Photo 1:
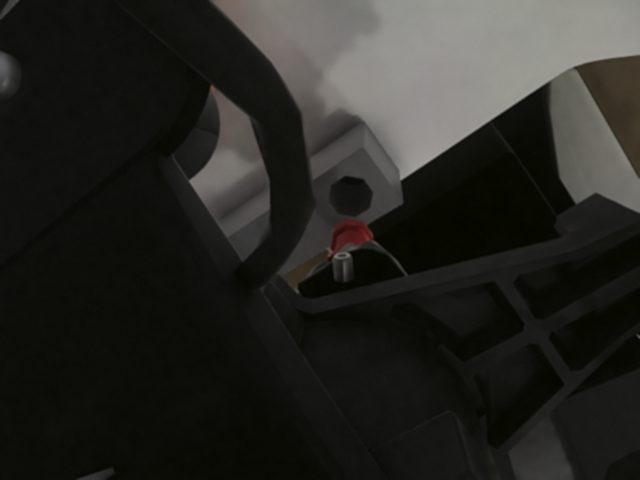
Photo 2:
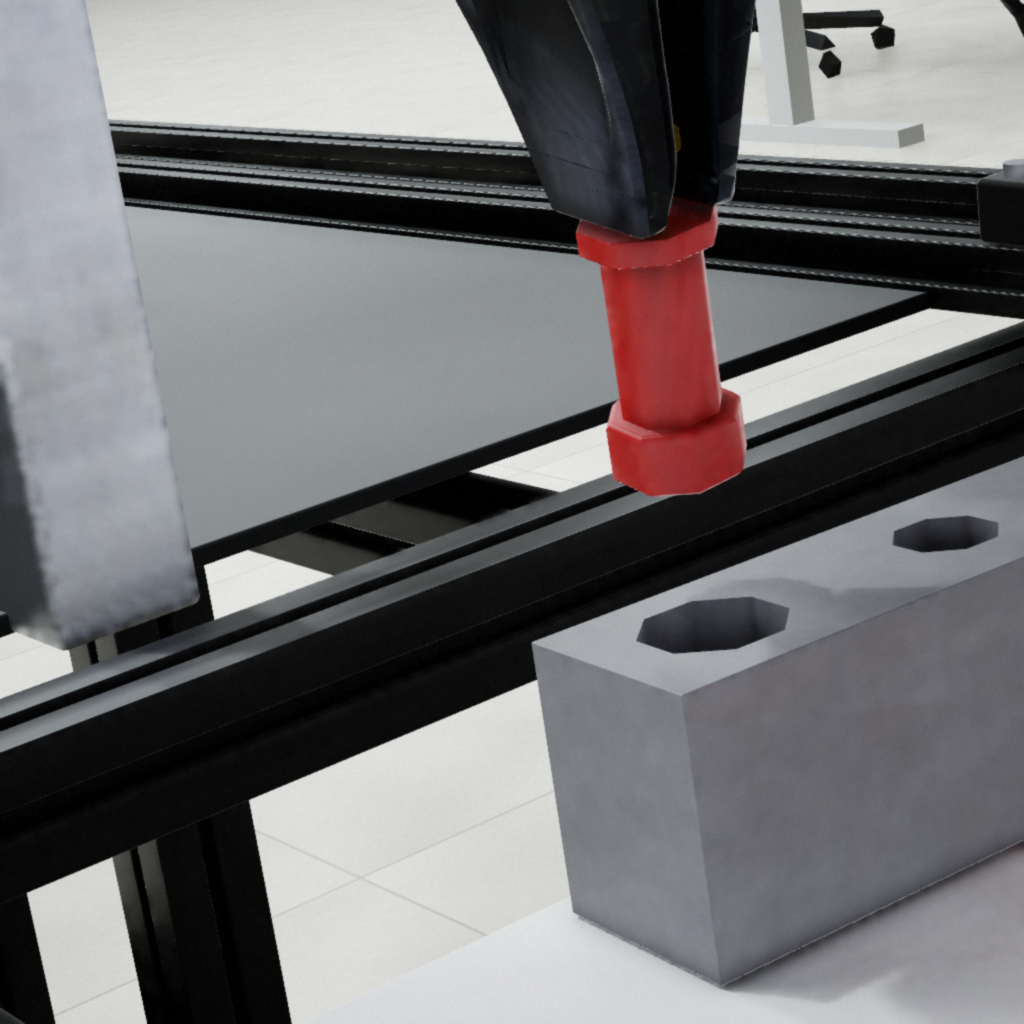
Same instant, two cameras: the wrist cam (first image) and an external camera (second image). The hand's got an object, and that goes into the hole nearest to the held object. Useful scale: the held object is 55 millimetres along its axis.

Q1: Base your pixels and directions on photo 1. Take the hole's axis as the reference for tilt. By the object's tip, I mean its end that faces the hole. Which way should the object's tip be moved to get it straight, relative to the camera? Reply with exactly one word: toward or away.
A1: toward
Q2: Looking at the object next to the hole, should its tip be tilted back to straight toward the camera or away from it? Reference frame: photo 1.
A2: Its tip should be tilted back toward the camera.
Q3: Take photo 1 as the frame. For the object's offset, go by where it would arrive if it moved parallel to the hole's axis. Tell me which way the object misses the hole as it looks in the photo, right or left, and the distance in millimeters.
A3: Right, 2 millimeters
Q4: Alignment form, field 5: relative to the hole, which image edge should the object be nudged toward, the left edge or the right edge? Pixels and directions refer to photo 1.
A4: Left edge
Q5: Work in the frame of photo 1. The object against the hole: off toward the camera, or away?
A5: away
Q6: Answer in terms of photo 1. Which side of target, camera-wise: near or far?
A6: Far.
